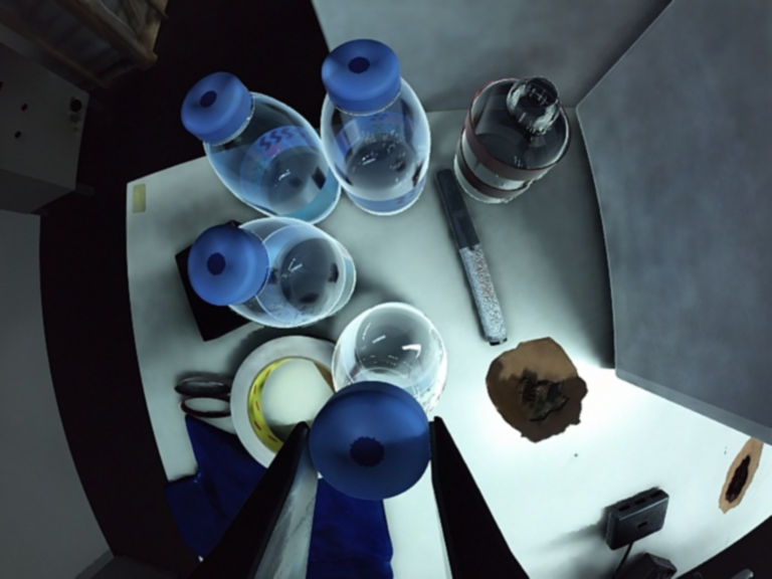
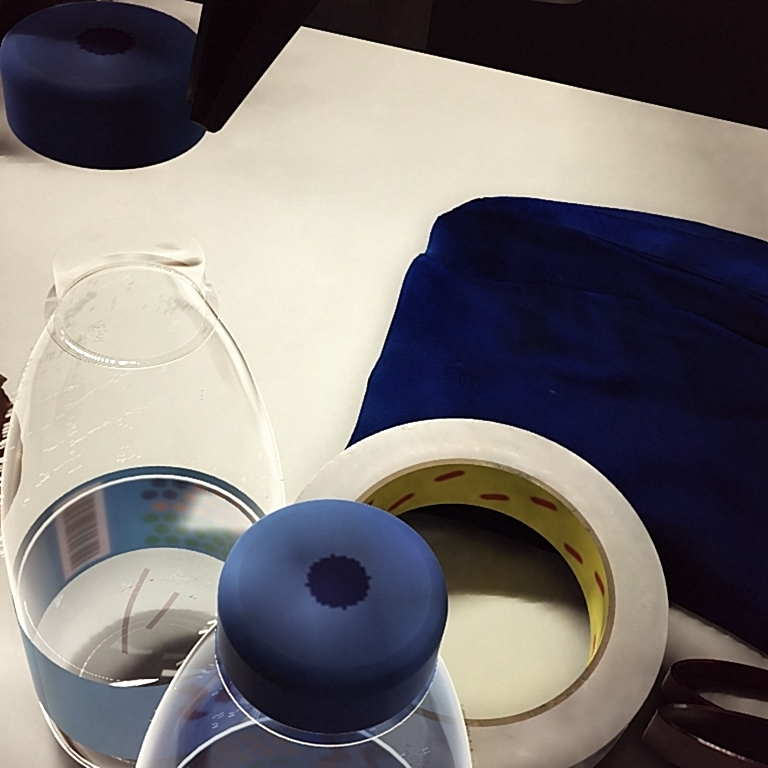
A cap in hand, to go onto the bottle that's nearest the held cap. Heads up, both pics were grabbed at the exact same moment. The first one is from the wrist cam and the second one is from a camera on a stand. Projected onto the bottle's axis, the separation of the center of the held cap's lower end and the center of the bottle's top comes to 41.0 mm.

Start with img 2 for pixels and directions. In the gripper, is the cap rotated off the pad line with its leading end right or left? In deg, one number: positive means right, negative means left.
0
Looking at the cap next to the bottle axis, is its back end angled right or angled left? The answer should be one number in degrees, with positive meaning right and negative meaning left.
1
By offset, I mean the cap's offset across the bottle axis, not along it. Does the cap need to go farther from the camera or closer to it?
Farther from the camera, by 0.9 mm.
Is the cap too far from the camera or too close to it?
Too close to the camera, by 0.9 mm.
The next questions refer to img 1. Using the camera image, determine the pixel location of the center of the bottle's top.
(381,395)
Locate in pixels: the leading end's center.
(373,433)
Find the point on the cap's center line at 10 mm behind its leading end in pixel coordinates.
(369,448)
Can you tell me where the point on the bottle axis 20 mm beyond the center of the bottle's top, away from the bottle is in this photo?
(377,413)
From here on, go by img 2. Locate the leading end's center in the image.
(110,115)
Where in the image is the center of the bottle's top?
(132,305)
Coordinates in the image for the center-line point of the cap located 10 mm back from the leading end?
(107,58)
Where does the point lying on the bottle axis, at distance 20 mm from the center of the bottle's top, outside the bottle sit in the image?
(127,218)
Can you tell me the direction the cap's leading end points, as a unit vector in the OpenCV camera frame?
[-0.13, 0.70, 0.70]
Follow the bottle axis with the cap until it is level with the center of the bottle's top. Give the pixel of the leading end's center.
(124,308)
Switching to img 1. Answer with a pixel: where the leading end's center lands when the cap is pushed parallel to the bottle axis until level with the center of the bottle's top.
(383,392)
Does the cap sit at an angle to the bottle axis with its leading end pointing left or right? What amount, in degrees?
right, 1 degree
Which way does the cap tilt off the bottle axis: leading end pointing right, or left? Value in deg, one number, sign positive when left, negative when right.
-1
